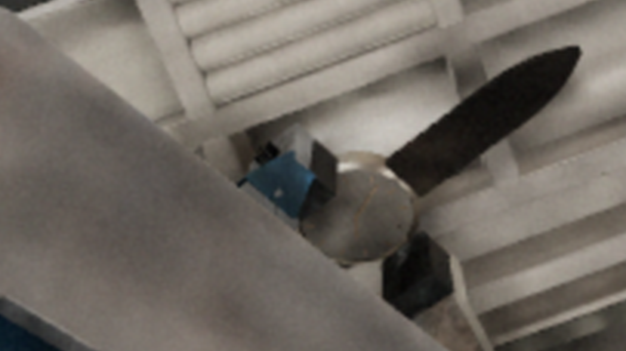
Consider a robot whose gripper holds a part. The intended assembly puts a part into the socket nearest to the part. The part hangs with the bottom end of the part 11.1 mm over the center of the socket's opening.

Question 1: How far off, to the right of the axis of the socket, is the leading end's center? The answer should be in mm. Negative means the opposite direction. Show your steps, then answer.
Leading end at [356, 198], socket at [364, 162]
Gap along the axis ≈ 11.1 mm
Pushed straight in, it lands at [356, 181]
Its miss has a component of 7.2 px to the left
Scale that way ≈ 3.38 px/mm
Offset = 7.2 / 3.38 = 2.1 mm
Answer: -2.1

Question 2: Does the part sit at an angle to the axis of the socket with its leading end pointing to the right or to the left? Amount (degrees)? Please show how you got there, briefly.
Leading end at [356, 198]
10 mm back along its center line: [356, 223]
If it were straight, that would be at [356, 214]
The difference has a component of 0.0 px to the left
At about 3.79 px/mm, that's 0.0 / 3.79 = 0.0 mm
Its back end leans asin(0.0 / 10) = 0° that way
Answer: 0°

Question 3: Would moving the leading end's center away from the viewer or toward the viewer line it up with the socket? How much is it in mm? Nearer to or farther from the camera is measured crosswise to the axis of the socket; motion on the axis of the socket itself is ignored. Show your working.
Leading end at [356, 198], socket at [364, 162]
Gap along the axis ≈ 11.1 mm
Pushed straight in, it lands at [356, 181]
Its miss has a component of 19.5 px away from the viewer
Scale that way ≈ 3.19 px/mm
Offset = 19.5 / 3.19 = 6.1 mm
Answer: 6.1 mm toward

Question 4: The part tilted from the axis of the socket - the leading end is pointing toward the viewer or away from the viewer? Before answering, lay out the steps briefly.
Leading end at [356, 198]
10 mm back along its center line: [356, 223]
If it were straight, that would be at [356, 214]
The difference has a component of 8.9 px away from the viewer
At about 3.54 px/mm, that's 8.9 / 3.54 = 2.5 mm
Its back end leans asin(2.5 / 10) = 14° that way, so its leading end points toward the viewer
Answer: toward
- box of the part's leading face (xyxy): [296, 148, 416, 244]
